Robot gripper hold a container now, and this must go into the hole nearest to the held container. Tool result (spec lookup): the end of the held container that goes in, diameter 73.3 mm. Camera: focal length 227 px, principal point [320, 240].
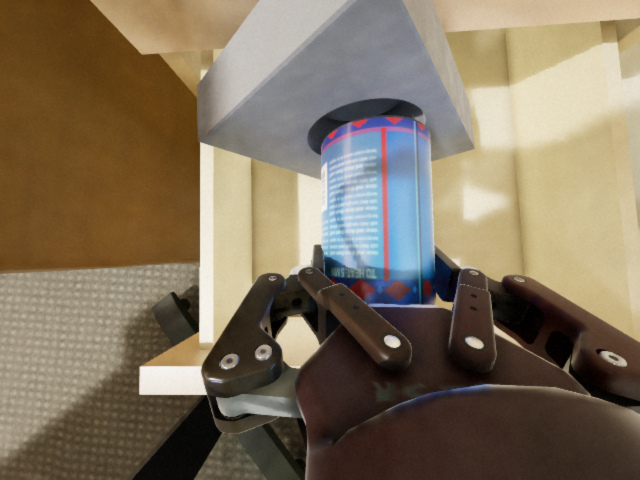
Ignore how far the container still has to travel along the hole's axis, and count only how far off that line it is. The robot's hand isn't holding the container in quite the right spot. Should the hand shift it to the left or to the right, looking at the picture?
It should shift it to the left.
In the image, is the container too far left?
No
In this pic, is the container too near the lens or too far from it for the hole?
Too far
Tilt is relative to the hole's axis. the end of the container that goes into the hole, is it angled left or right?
right
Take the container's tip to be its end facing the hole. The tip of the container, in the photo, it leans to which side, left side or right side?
right
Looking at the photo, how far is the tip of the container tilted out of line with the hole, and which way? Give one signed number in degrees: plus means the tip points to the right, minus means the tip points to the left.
3°
